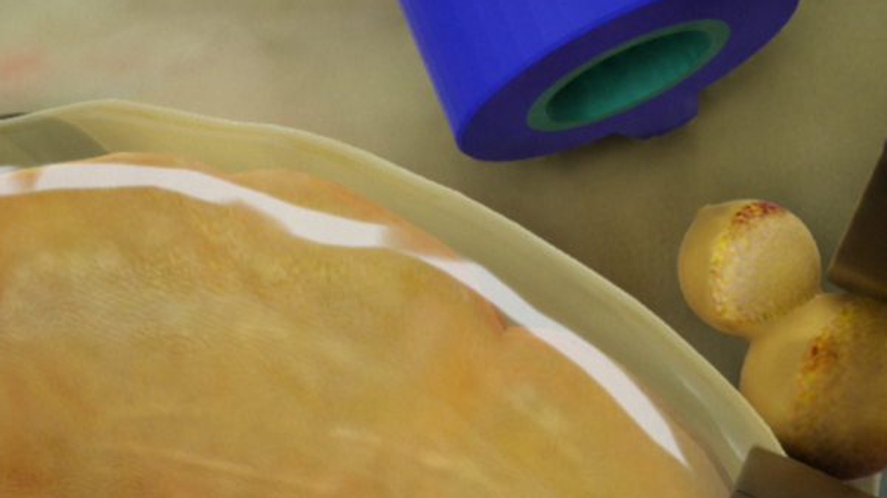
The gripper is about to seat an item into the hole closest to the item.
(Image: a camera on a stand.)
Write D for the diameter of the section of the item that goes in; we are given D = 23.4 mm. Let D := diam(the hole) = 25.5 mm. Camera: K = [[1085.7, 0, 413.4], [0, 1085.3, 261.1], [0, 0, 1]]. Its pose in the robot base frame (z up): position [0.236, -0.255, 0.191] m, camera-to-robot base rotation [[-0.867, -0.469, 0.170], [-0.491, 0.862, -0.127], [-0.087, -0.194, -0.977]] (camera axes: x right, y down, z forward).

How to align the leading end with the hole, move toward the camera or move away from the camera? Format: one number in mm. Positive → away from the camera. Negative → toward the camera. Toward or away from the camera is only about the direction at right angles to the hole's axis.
-2.6
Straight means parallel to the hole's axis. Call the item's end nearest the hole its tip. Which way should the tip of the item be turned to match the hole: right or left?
Right
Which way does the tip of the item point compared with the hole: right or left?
Left
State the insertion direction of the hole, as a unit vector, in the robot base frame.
[0.77, -0.64, 0.00]
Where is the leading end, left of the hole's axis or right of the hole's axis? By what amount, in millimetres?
right, 2.0 mm
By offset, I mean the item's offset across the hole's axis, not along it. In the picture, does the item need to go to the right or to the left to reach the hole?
It needs to go to the left.
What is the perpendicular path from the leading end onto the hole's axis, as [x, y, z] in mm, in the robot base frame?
[1.7, 2.0, 2.1]
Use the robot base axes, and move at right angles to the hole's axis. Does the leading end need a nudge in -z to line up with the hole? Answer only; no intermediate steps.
no
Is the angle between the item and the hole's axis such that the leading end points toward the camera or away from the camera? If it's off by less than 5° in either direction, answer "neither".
neither
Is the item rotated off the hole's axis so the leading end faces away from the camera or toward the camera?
away
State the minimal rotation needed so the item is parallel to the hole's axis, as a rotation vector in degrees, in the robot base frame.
[-3, -4, -11]
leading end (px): (702, 209)
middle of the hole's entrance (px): (626, 79)
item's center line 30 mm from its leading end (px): (838, 386)
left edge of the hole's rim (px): (545, 117)
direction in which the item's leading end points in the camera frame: [-0.52, -0.80, 0.30]
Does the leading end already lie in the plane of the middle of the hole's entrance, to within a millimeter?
no
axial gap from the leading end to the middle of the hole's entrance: 21.3 mm
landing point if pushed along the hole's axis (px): (642, 77)
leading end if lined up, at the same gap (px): (687, 212)
